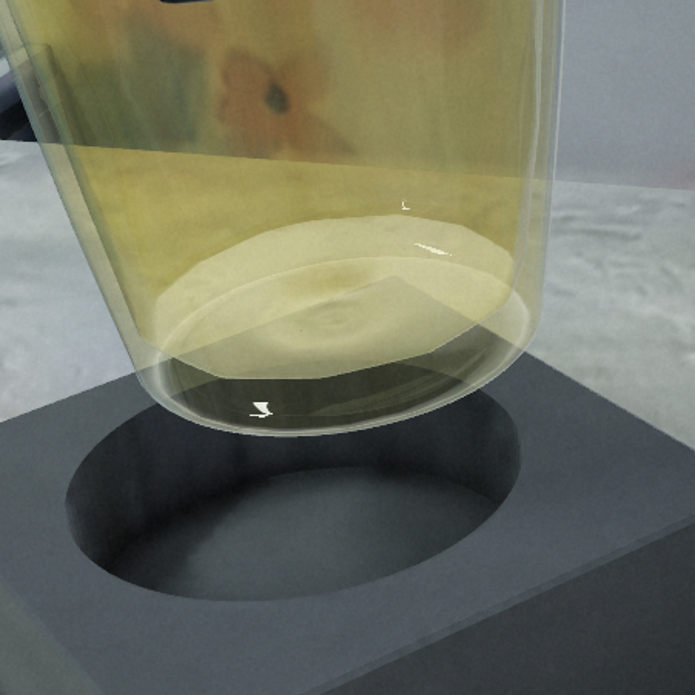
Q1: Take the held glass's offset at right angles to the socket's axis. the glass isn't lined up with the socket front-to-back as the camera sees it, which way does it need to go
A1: forward, toward the camera
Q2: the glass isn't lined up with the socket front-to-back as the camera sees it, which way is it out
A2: back, away from the camera
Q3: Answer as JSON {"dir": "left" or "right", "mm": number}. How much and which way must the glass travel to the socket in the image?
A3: {"dir": "left", "mm": 10.0}
